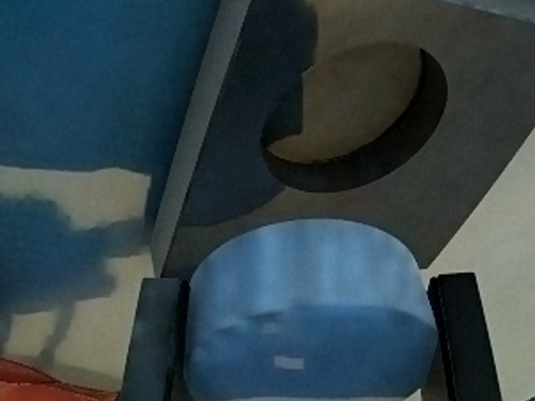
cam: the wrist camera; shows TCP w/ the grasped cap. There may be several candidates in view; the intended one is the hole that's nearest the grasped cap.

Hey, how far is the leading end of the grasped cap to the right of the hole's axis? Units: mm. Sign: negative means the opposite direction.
-22.2
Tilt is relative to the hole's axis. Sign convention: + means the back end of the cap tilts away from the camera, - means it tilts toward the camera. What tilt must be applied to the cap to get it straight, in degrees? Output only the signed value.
+12.6
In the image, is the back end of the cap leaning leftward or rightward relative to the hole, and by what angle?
Leftward, 8.5°
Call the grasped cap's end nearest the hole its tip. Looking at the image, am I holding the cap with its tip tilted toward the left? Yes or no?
No
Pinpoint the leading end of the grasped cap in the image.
[305, 300]
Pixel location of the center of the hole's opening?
[358, 125]
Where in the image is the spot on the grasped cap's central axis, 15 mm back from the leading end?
[314, 376]
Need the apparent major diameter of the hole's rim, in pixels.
201 px
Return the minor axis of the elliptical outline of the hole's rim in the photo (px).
132 px
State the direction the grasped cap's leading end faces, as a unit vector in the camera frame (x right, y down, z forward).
[-0.08, -0.50, 0.86]
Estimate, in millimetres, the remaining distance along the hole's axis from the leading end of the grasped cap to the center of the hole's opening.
30.5 mm
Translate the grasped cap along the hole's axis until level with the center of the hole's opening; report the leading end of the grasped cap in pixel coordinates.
[259, 172]
